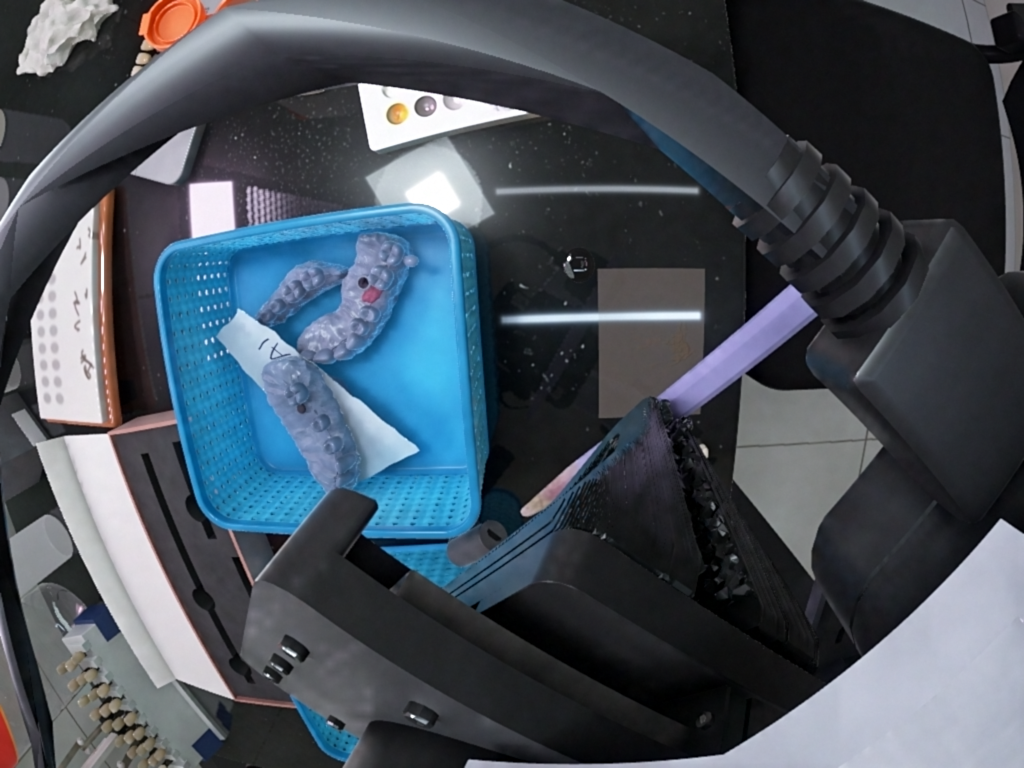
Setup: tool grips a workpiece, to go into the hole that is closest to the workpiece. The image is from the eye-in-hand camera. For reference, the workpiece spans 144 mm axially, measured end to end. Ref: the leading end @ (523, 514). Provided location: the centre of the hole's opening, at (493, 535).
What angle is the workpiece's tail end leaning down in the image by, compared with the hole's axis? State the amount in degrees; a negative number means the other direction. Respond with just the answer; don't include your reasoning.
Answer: -3
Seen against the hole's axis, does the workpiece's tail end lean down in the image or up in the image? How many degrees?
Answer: 3° up
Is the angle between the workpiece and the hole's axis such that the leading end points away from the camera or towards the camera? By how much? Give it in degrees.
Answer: 7° away
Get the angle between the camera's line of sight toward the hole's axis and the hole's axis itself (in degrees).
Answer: 36
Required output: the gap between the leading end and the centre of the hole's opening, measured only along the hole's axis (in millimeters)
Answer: 22.8
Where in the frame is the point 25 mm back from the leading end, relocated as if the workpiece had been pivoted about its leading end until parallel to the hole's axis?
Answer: (562, 493)
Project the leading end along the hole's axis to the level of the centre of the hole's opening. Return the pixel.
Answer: (492, 530)
